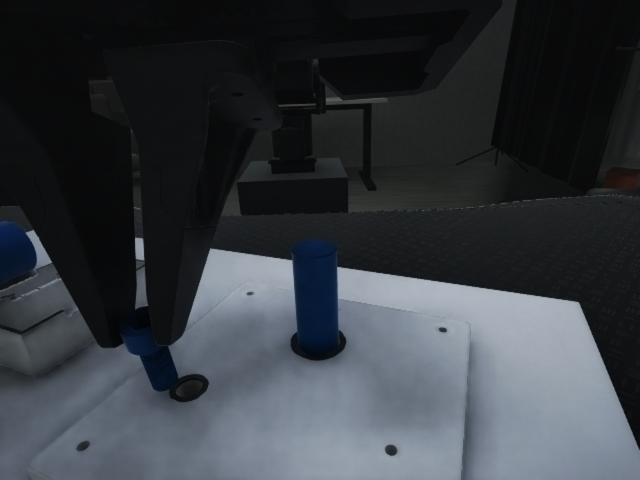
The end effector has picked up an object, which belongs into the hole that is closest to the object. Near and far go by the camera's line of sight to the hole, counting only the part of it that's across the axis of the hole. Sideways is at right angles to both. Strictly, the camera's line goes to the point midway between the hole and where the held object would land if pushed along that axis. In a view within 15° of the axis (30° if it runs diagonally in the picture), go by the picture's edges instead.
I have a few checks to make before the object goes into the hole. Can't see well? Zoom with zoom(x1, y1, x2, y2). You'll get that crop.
zoom(100, 300, 250, 450)
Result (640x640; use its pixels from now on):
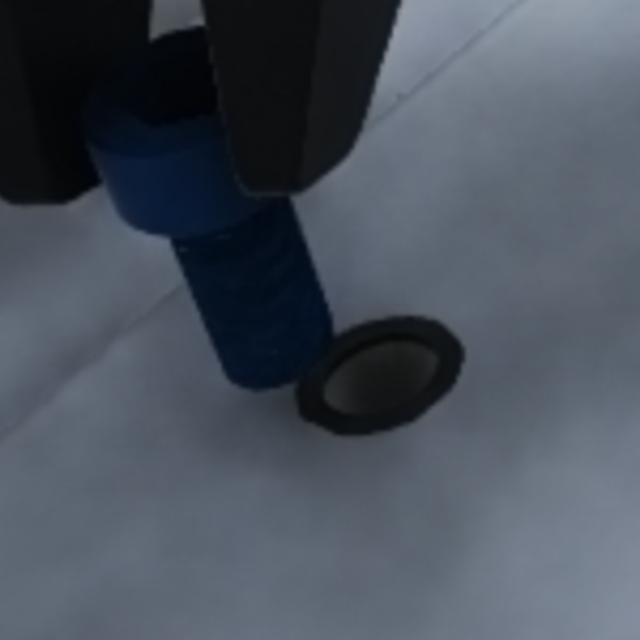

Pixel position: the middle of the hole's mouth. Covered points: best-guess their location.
(380, 372)

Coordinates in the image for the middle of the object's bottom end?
(280, 348)

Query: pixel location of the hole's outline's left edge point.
(321, 393)

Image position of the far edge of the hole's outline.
(371, 337)

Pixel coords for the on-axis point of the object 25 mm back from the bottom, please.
(192, 117)

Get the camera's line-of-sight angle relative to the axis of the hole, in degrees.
49.9 degrees

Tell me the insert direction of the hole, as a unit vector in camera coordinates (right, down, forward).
[0.04, 0.92, 0.38]

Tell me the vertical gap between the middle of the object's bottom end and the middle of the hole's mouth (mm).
4.3 mm

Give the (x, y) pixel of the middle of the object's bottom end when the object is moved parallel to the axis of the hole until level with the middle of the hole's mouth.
(290, 391)

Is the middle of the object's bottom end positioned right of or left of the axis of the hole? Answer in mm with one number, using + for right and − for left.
-6.6

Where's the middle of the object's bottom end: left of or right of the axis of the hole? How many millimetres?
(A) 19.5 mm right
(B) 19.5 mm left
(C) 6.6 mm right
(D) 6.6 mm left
D

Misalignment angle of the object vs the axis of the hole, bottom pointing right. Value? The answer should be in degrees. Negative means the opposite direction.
4.1

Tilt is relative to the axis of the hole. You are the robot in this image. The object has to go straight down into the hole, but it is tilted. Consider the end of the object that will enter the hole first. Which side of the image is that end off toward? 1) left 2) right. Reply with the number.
2

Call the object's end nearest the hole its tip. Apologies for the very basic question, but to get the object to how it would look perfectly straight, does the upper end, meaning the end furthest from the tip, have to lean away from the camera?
Yes
